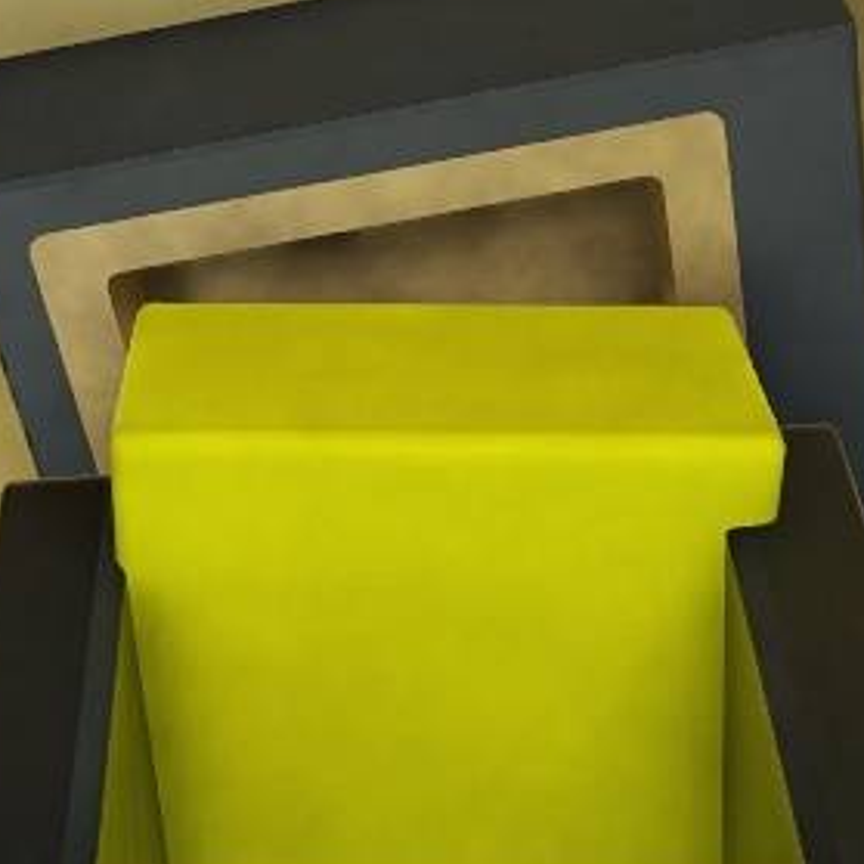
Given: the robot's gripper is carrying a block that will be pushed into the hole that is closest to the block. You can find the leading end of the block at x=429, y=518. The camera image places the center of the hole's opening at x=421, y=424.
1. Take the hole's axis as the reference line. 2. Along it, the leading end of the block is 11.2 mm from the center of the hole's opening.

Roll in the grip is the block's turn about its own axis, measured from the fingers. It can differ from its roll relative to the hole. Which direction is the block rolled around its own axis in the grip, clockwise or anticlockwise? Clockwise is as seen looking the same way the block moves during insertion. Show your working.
Across its leading end, its midline runs from x=147, y=517 to x=710, y=519
Square in the fingers, that would run from x=149, y=538 to x=711, y=499
So it's rolled about 5° clockwise
Final answer: Clockwise

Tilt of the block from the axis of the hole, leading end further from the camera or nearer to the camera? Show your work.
If it were straight, the block would be seen about 33° from end-on
It's seen about 27° from end-on
Its rear end leans 33 - 27 = 6° nearer to the camera, so its leading end points further from the camera
Final answer: Further

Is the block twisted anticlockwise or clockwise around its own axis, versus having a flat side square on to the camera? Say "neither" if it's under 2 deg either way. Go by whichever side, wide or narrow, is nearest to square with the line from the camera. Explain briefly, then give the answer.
Across its leading end, its midline runs from x=147, y=517 to x=710, y=519
Square to the camera, that would run from x=149, y=541 to x=711, y=496
So it's rolled about 5° clockwise
Final answer: Clockwise

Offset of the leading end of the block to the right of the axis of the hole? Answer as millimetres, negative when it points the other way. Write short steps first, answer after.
Leading end at x=429, y=518, hole at x=421, y=424
Gap along the axis ≈ 11.2 mm
Pushed straight in, it lands at x=422, y=416
Its miss has a component of 1.6 px to the right
Scale that way ≈ 16.62 px/mm
Offset = 1.6 / 16.62 = 0.1 mm
Final answer: 0.1

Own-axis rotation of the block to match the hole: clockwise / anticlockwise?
Anticlockwise

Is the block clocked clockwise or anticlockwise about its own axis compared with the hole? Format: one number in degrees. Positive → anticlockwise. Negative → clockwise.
-12

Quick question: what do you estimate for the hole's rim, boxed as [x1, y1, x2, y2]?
[103, 172, 709, 643]

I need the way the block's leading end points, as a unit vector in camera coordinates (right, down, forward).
[-0.02, -0.50, 0.87]

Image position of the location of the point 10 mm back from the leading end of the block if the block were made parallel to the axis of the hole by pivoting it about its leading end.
x=437, y=623

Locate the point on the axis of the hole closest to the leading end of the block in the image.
x=428, y=526
